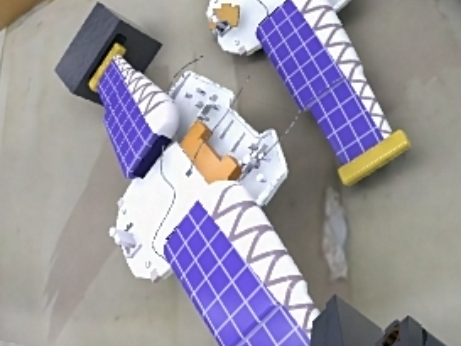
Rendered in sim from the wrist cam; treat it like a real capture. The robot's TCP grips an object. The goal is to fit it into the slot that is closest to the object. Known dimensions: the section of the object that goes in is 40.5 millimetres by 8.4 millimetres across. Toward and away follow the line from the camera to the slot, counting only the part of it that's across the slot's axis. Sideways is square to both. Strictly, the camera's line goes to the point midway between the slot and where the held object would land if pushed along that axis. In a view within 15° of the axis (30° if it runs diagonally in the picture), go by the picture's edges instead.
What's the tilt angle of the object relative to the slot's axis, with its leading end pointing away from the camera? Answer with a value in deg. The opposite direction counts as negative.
12.6

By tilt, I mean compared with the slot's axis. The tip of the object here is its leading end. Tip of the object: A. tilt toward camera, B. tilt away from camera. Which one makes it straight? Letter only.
A

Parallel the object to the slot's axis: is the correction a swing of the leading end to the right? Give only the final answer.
No

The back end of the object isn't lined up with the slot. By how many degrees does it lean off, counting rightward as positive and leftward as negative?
-4.8°

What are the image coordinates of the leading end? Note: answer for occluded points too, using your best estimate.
(105, 65)

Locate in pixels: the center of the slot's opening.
(107, 58)

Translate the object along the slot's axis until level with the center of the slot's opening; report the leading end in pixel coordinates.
(104, 64)
